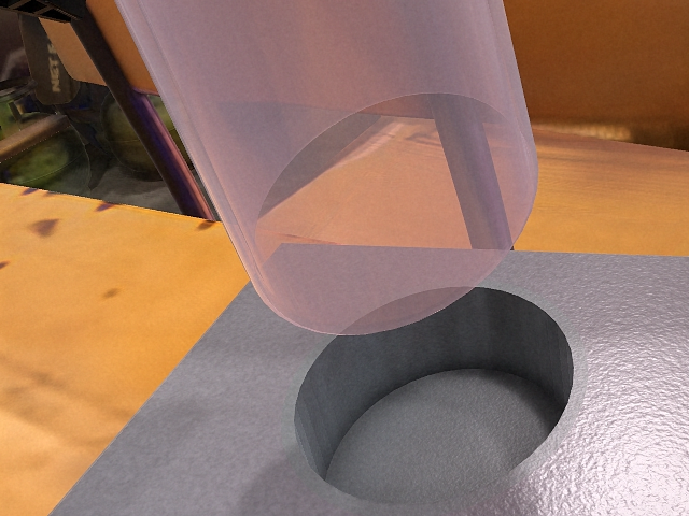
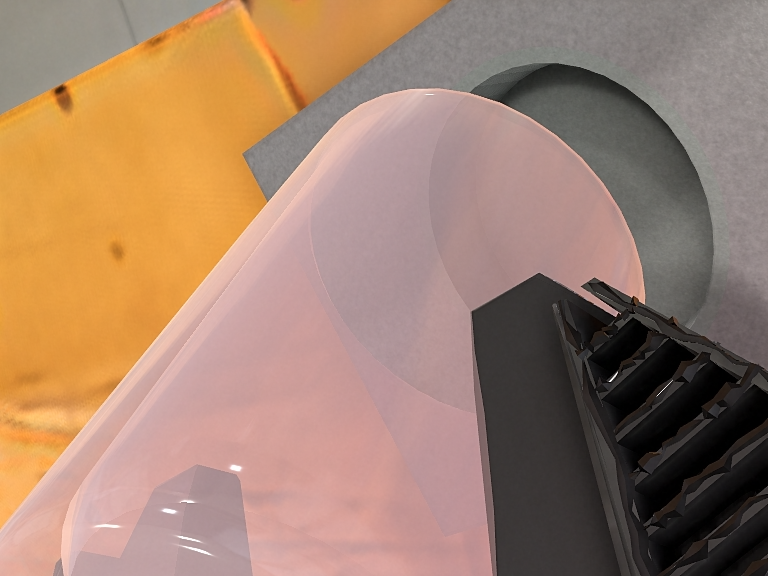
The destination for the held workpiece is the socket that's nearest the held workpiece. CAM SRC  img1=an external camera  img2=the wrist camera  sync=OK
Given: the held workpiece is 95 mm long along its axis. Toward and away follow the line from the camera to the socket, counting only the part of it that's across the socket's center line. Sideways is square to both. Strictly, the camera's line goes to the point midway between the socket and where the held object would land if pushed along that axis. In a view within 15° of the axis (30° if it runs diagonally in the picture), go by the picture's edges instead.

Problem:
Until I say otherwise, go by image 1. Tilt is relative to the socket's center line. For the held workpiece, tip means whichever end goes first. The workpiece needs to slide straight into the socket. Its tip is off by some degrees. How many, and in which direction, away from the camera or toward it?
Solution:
16 degrees, away from the camera.

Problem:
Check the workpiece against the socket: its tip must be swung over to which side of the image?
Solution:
Left

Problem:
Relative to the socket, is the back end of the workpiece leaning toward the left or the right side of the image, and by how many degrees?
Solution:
Toward the left side, 4 degrees

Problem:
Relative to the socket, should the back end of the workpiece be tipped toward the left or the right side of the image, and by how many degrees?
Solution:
Toward the right side, 4 degrees

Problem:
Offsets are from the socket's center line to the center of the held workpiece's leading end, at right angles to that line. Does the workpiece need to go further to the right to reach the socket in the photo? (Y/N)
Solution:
Y

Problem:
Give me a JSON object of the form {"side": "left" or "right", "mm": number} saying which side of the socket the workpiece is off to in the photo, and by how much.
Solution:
{"side": "left", "mm": 1.0}

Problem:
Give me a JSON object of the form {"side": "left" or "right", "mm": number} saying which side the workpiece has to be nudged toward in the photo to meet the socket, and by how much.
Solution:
{"side": "right", "mm": 1.0}

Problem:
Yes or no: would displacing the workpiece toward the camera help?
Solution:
Yes

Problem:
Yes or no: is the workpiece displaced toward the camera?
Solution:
No
